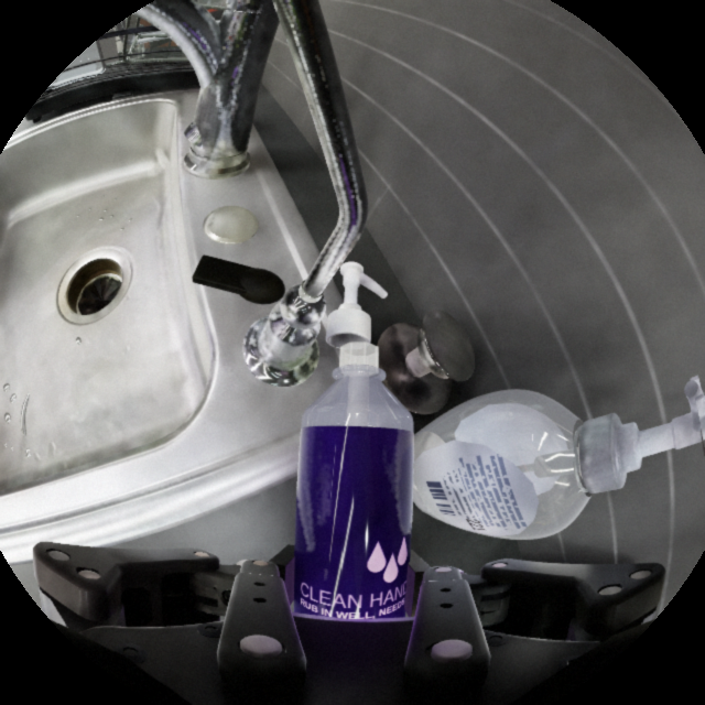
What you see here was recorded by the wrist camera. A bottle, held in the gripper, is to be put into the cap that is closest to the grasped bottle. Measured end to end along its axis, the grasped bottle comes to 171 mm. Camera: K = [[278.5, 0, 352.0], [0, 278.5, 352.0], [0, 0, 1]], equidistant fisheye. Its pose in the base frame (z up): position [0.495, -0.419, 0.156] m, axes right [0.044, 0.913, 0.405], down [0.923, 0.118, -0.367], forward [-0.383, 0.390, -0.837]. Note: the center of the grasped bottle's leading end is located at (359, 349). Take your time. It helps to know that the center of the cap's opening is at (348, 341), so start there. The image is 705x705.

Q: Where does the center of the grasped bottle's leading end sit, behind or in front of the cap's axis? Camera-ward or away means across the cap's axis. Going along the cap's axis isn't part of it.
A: In front
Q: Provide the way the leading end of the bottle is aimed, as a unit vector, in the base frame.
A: [-1.00, 0.08, 0.03]
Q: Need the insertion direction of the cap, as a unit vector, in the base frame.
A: [-1.00, 0.08, 0.05]
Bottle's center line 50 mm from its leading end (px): (355, 460)
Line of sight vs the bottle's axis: 67 degrees
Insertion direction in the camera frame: [0.05, -0.93, 0.37]
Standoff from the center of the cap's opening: 11.5 mm
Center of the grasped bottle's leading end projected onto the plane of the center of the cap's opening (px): (360, 327)
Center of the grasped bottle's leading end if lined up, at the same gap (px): (346, 361)
